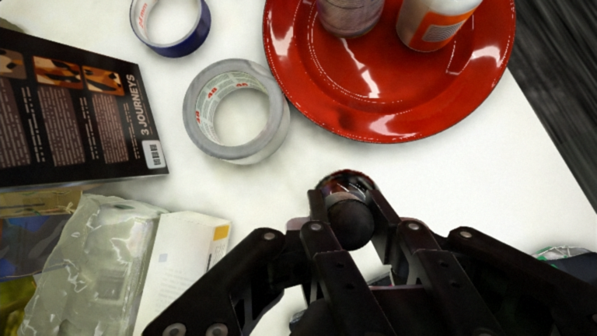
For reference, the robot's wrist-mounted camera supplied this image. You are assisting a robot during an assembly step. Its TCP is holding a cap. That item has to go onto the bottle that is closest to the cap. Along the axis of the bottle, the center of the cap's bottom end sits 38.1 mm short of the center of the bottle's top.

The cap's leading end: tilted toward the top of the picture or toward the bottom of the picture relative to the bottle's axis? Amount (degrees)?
10 degrees up
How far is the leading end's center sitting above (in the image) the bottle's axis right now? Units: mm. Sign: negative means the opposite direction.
-2.3
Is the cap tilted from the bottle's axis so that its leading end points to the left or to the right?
left
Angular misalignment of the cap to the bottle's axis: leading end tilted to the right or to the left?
left
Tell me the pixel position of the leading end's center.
(340, 215)
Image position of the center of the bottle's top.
(349, 208)
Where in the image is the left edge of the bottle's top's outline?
(332, 208)
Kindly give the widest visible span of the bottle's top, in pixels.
34
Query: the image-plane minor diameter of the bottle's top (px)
33
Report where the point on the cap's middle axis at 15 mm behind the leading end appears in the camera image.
(346, 223)
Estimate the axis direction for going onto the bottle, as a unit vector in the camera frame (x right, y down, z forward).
[0.10, 0.08, 0.99]
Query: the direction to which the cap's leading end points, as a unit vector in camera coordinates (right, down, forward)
[-0.06, -0.09, 0.99]
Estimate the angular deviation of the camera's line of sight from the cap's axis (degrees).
18
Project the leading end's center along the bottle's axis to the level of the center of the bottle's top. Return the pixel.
(339, 211)
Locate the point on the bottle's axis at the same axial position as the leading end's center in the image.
(354, 211)
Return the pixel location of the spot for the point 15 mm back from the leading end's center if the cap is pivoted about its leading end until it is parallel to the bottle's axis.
(341, 217)
